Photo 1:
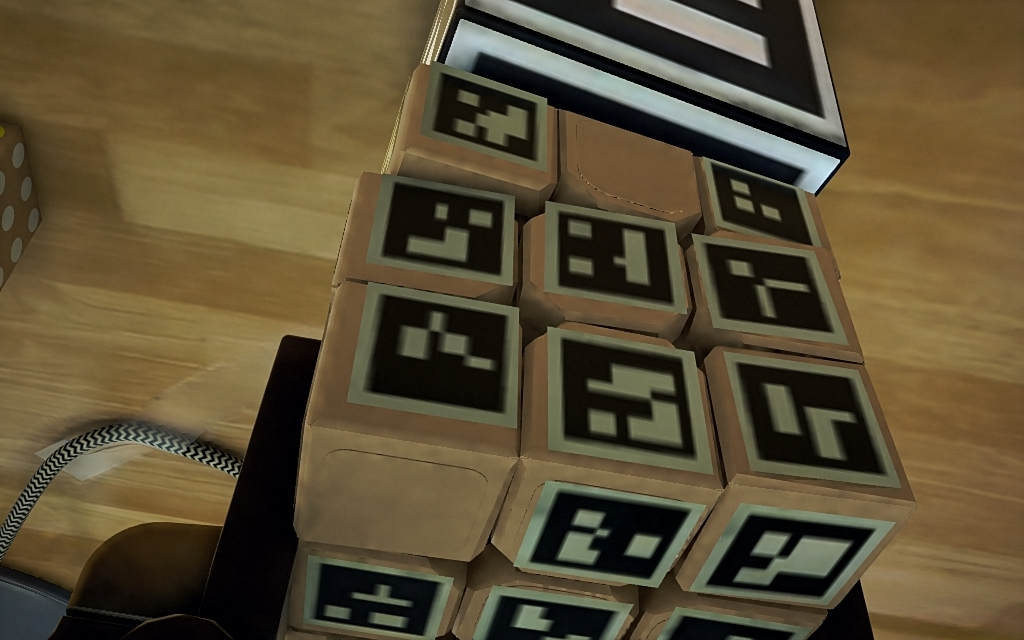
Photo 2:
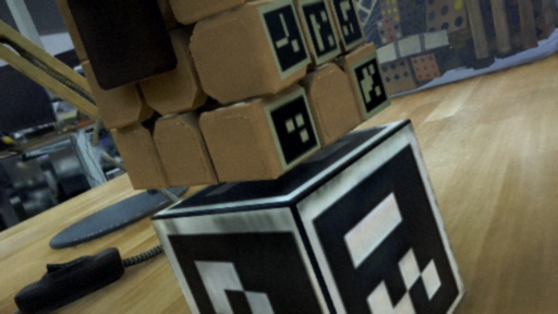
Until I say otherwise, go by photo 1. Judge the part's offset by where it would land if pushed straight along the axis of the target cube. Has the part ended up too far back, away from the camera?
Yes
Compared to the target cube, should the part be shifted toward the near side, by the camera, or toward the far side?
Toward the near side, 3.9 mm.
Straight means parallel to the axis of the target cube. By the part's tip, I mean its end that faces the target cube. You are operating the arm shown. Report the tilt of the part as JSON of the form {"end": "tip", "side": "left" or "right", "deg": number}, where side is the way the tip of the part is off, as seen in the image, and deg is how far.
{"end": "tip", "side": "left", "deg": 2}
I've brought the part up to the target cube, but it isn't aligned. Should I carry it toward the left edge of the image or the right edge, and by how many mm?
The right edge, 3.2 mm
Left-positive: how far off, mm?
3.2 mm
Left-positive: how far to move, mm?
-3.2 mm
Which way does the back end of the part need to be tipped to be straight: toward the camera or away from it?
The back end needs to be tipped away from the camera.
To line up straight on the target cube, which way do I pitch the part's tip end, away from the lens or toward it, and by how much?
Toward the lens, 4°
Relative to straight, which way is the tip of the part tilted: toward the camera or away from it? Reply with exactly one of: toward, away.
away
